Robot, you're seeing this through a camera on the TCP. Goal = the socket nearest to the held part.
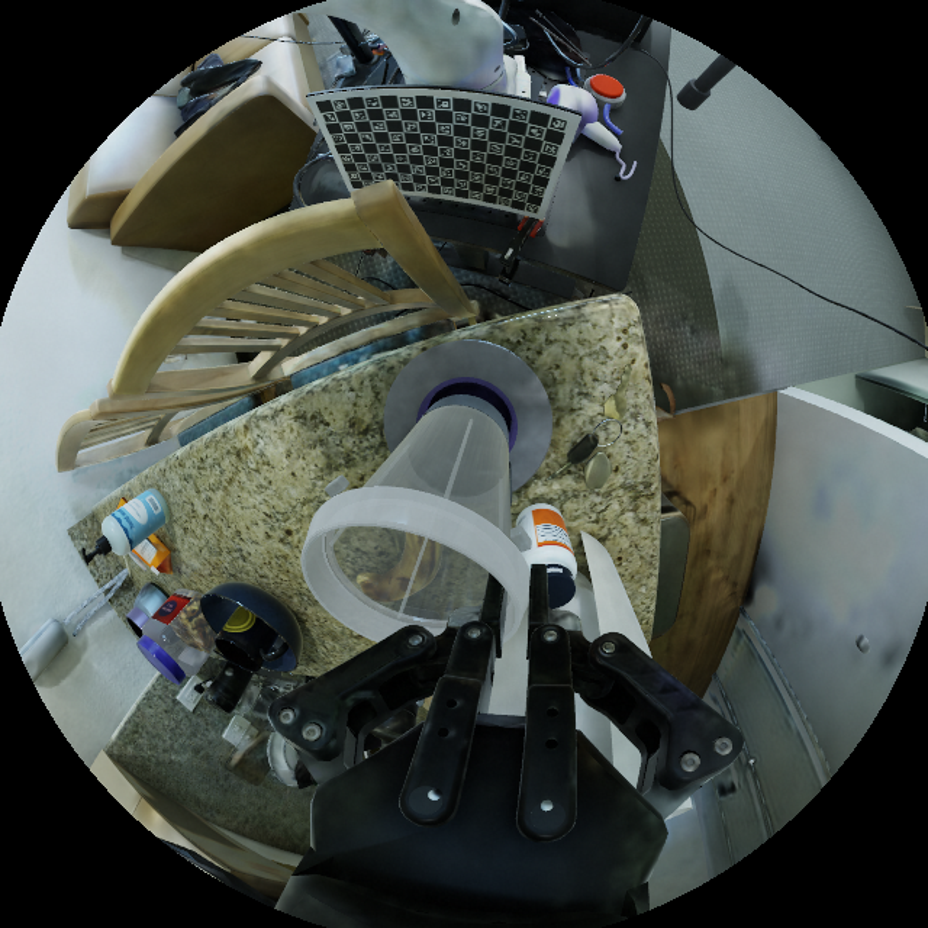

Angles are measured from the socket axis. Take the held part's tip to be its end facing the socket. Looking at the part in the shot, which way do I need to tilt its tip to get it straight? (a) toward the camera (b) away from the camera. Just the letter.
b
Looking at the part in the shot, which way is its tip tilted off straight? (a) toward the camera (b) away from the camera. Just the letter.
a
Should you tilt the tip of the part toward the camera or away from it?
away
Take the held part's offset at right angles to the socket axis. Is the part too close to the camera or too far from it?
Too far
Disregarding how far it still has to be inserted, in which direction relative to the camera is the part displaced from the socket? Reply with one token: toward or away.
away
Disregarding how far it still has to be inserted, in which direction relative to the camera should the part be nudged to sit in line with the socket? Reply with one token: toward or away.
toward
